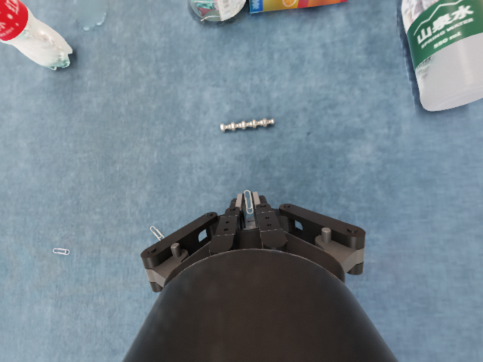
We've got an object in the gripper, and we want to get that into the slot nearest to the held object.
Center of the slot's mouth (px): (251, 221)
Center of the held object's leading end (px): (250, 213)
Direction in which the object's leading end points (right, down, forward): [0.13, 0.95, 0.28]
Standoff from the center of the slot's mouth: 8.1 mm
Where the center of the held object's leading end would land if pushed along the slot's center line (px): (251, 219)
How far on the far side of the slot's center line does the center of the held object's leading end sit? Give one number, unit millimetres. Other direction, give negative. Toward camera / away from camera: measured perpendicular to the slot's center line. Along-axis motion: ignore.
2.3
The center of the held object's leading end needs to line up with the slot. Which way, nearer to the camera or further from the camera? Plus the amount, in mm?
Nearer, 2.3 mm
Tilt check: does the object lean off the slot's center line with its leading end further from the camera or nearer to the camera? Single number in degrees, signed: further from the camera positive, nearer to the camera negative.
-4
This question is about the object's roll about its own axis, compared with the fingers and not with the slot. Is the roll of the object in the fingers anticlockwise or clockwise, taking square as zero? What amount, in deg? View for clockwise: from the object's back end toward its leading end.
Hard to tell from this view: probably between 47° clockwise and 9° anticlockwise. A closer look or another angle would help.
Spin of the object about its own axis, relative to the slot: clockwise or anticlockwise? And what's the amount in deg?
Unclear from this view: probably between 14° clockwise and 41° anticlockwise. A closer look or another angle would help.
